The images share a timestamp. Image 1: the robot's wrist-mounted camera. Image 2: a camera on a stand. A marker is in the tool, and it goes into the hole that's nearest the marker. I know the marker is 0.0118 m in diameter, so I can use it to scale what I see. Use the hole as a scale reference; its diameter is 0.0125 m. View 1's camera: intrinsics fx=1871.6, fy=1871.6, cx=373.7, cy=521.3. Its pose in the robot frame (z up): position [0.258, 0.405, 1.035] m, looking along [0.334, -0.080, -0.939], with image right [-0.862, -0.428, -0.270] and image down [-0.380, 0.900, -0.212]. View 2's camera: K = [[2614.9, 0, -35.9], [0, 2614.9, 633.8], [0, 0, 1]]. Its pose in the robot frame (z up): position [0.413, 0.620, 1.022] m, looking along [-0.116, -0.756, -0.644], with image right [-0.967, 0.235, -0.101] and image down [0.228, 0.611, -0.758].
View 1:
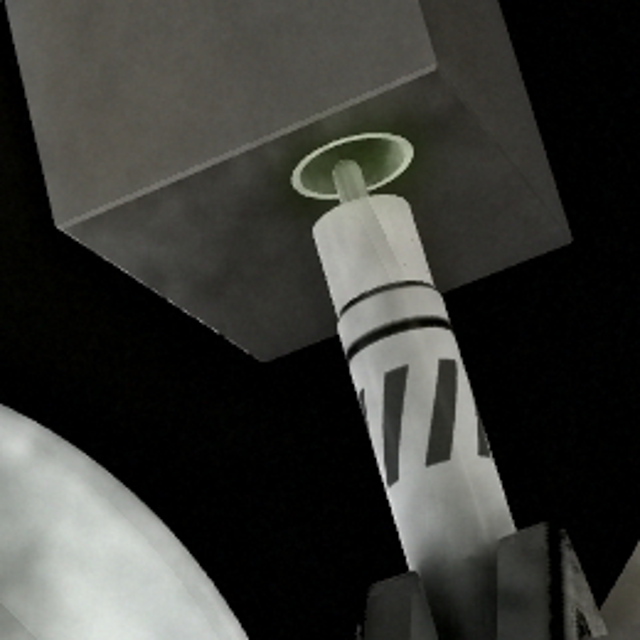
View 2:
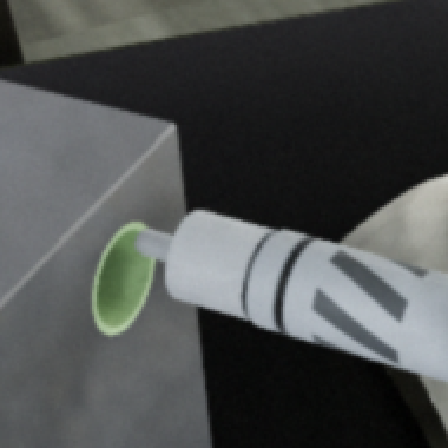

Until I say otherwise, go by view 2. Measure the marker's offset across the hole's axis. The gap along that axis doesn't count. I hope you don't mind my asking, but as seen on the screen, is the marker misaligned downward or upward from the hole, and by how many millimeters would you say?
Upward, 5.0 mm

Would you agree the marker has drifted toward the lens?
Yes

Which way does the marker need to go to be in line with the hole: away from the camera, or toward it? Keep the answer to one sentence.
It needs to go away from the camera.

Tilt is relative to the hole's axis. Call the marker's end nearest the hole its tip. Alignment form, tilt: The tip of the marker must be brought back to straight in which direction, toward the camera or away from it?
The tip must be brought back 2° away from the camera.
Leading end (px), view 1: (343, 161)
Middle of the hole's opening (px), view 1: (352, 166)
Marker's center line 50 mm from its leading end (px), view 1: (472, 583)
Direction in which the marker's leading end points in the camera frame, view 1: [-0.27, -0.93, 0.26]
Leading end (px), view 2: (136, 239)
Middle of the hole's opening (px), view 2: (124, 278)
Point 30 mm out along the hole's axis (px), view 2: (337, 340)
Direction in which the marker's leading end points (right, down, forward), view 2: [-0.83, -0.32, 0.46]
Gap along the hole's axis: 0.21 cm
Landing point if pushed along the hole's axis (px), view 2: (121, 235)
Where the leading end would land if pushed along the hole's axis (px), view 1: (338, 144)
